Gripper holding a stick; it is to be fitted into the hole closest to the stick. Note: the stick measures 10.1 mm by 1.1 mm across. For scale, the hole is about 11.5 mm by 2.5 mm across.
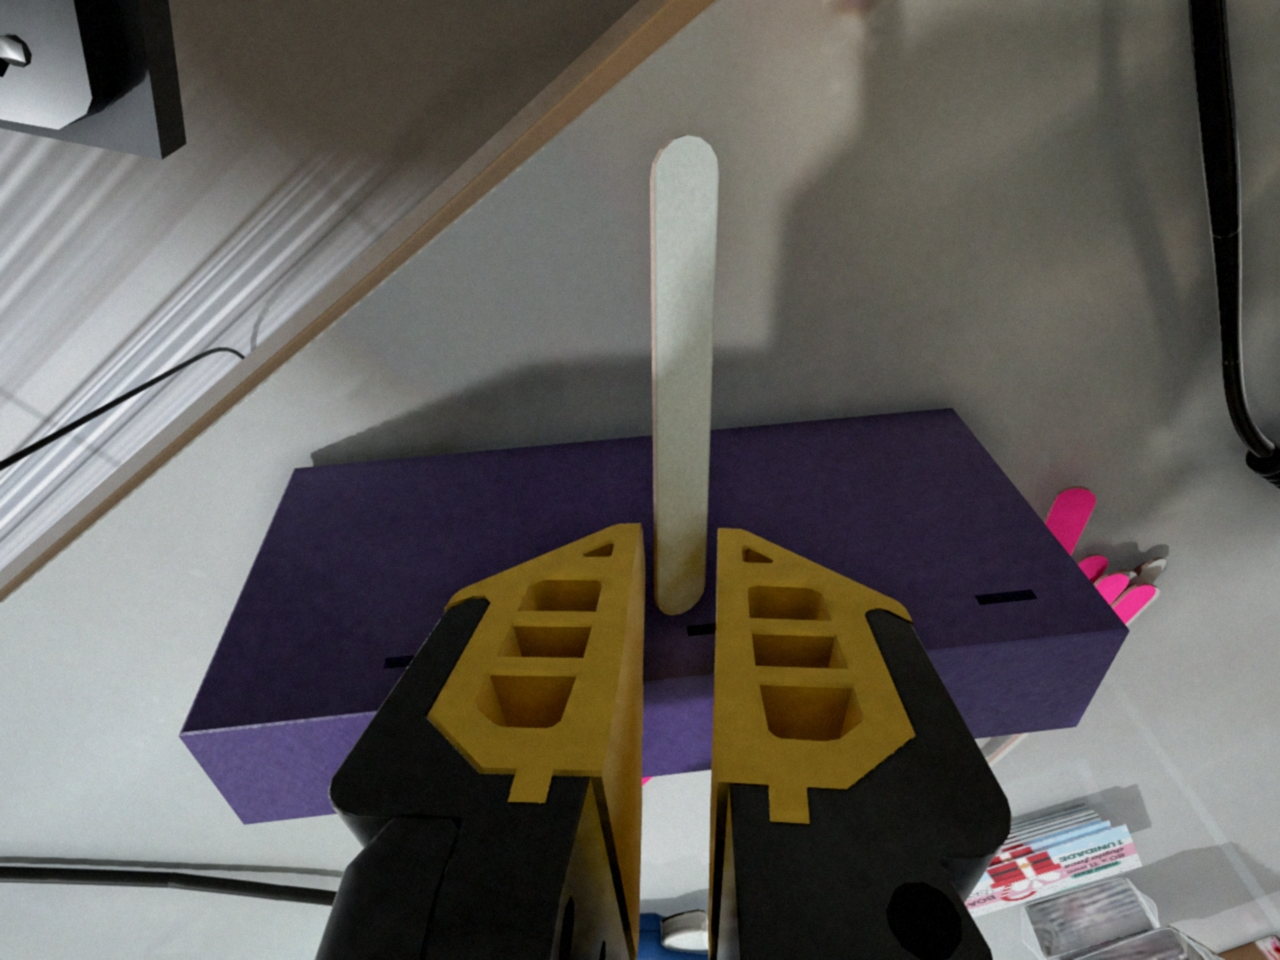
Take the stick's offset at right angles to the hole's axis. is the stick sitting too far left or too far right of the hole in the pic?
too far left
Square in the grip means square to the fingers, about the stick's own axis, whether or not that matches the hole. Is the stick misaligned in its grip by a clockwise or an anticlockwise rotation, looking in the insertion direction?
Anticlockwise
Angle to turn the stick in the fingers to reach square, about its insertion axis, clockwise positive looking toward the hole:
+32°
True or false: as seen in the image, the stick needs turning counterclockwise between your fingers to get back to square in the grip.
False
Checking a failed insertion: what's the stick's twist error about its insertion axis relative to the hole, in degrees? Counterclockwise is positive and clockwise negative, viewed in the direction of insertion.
22°
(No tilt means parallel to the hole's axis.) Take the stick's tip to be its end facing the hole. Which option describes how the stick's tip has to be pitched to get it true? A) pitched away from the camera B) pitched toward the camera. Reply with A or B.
A
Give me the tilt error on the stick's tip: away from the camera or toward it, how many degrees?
Toward the camera, 8°
